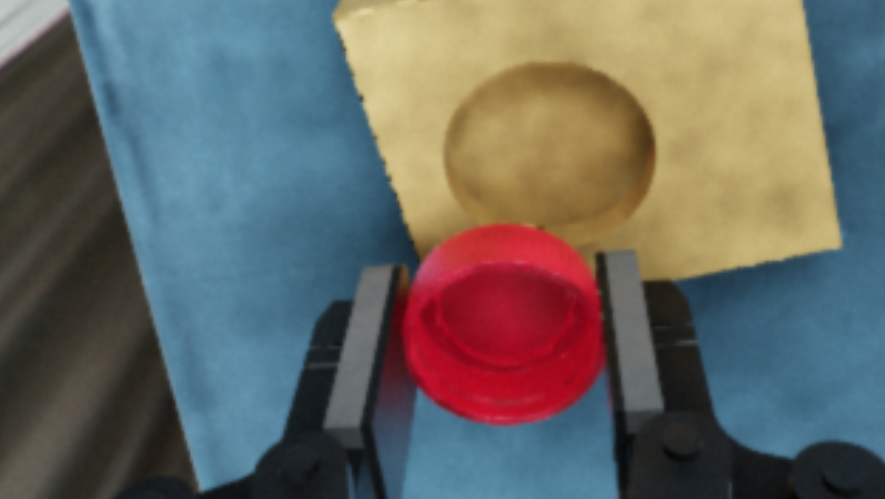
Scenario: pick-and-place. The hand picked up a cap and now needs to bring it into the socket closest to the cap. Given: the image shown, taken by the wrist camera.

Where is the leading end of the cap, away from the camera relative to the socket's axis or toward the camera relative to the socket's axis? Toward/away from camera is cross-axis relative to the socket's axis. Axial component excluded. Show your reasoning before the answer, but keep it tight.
Leading end at (504, 299), socket at (549, 159)
Gap along the axis ≈ 7.4 mm
Pushed straight in, it lands at (506, 273)
Its miss has a component of 115.4 px away from the camera
Scale that way ≈ 4.98 px/mm
Offset = 115.4 / 4.98 = 23.2 mm
Final answer: away
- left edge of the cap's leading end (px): (410, 299)
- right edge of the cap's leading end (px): (599, 300)
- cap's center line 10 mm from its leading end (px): (504, 338)
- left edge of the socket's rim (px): (442, 157)
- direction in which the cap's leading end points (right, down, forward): [0.01, -0.40, 0.91]
